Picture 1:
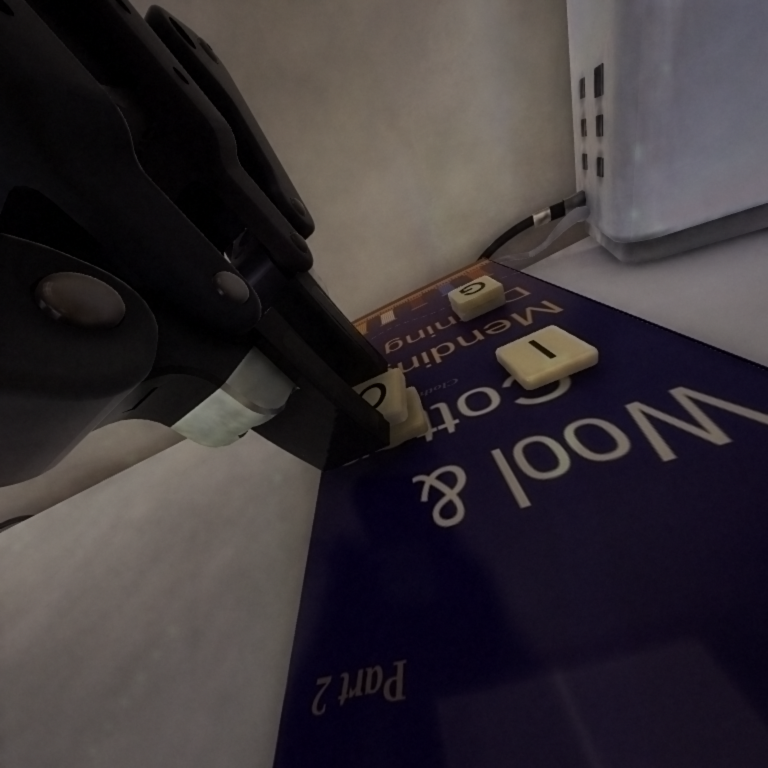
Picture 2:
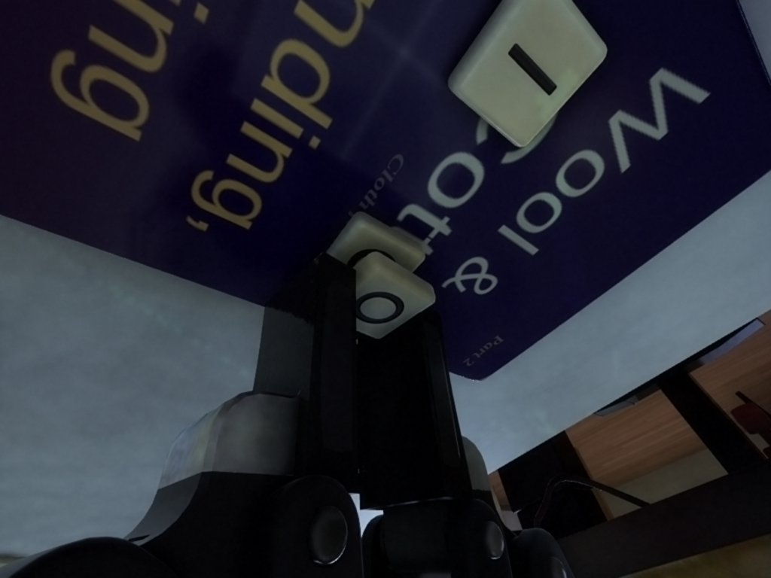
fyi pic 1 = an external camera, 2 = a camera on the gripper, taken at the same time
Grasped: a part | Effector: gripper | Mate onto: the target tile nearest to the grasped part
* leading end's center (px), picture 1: (378, 406)
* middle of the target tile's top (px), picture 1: (390, 412)
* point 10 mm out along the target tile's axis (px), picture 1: (376, 389)
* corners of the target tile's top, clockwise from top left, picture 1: (363, 404), (414, 383), (425, 421), (363, 445)
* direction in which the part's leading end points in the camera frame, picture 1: [0.50, 0.66, 0.55]
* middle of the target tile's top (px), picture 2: (371, 269)
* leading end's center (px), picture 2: (375, 292)
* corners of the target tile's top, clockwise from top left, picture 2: (359, 218), (430, 257), (380, 309), (312, 281)
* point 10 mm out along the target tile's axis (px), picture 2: (376, 299)
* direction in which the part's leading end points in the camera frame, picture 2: [-0.13, -0.75, 0.64]
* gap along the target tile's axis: 5.2 mm
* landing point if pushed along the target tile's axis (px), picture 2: (373, 277)
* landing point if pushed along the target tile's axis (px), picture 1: (385, 418)
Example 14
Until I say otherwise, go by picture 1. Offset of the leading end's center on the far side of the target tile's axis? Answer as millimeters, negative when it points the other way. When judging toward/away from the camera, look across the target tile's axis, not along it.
-1.3
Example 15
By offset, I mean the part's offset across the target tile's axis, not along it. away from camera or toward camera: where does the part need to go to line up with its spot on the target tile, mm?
away from camera, 1.3 mm
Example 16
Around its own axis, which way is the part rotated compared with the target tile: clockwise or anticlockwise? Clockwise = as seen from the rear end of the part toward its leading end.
clockwise
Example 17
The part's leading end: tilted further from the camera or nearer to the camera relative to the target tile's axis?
further
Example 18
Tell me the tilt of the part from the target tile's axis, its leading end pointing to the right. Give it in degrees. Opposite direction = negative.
6
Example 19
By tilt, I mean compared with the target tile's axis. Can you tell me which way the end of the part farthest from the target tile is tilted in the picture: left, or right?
Left
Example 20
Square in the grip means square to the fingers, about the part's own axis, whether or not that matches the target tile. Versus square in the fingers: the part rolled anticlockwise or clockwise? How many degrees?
0°
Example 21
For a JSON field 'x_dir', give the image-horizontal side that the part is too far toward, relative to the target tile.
left
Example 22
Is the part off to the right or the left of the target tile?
It's off to the left.
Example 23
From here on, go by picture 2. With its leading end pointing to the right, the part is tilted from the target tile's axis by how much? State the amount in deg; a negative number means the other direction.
1
